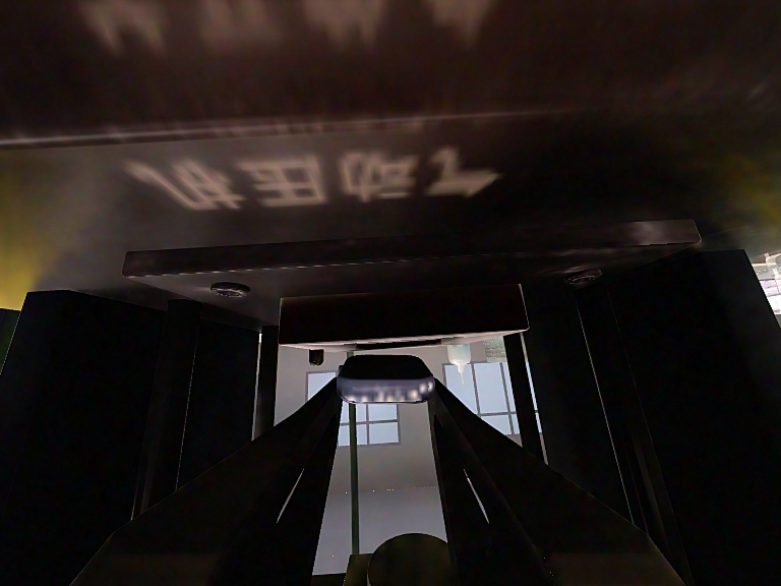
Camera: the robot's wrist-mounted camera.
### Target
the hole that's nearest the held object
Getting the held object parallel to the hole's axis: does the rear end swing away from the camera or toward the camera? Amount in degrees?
13 degrees toward
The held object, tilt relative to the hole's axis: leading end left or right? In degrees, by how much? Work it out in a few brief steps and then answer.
Leading end at (385, 364)
10 mm back along its center line: (384, 386)
If it were straight, that would be at (386, 388)
The difference has a component of 1.7 px left
At about 2.26 px/mm, that's 1.7 / 2.26 = 0.8 mm
Its rear end leans asin(0.8 / 10) = 5° that way, so its leading end points right
=> 5 degrees right
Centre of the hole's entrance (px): (400, 344)
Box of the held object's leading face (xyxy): [333, 353, 439, 379]
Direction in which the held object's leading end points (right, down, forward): [0.02, -1.00, 0.03]
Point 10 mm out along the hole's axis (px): (402, 367)
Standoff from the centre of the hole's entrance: 8.2 mm
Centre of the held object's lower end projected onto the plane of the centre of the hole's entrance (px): (384, 345)
